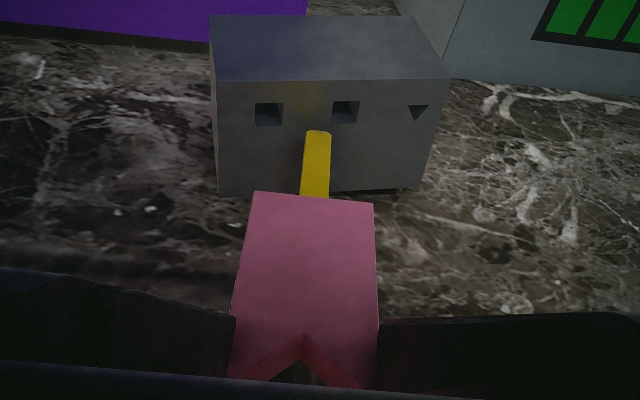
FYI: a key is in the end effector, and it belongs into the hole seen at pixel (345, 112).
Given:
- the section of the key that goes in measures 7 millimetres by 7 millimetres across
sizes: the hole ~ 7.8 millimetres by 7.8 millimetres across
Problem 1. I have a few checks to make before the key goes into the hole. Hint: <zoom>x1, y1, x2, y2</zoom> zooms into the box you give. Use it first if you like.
<zoom>260, 90, 400, 230</zoom>
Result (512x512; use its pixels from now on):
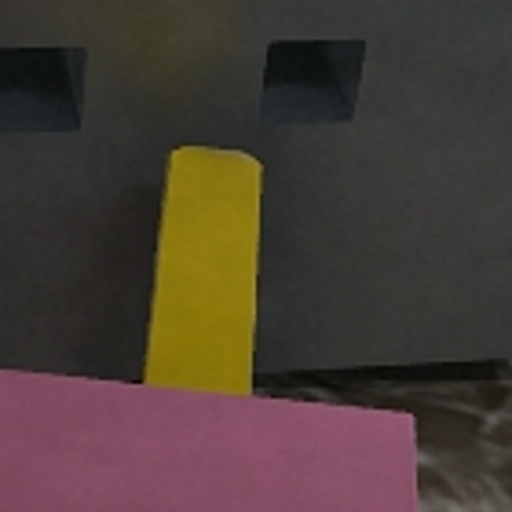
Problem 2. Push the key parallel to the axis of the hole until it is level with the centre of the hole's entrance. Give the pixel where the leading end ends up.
(197, 126)
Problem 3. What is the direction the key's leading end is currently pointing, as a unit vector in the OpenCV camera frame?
[0.04, -0.63, 0.78]
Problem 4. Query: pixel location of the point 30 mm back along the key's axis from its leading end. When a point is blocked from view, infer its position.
(192, 424)
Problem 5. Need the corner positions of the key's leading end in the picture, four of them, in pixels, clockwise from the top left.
(177, 137), (254, 145), (245, 209), (170, 201)
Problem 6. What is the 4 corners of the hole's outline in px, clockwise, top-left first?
(268, 41), (367, 39), (353, 121), (256, 125)
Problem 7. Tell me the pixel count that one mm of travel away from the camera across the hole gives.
10.2
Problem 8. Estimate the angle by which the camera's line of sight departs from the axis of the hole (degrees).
38°
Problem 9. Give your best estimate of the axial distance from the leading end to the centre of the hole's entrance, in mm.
6 mm
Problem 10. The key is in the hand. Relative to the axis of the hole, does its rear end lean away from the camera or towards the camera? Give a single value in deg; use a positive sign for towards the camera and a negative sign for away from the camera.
9
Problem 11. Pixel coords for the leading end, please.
(211, 173)
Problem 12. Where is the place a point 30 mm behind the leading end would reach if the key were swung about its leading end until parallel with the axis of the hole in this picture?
(295, 451)
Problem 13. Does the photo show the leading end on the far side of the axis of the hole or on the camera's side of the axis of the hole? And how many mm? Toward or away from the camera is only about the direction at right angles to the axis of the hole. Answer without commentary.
0 mm
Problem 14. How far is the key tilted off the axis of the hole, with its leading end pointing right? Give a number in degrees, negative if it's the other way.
11
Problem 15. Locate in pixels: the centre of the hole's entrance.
(311, 82)
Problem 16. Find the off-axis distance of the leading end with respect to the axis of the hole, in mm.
10 mm
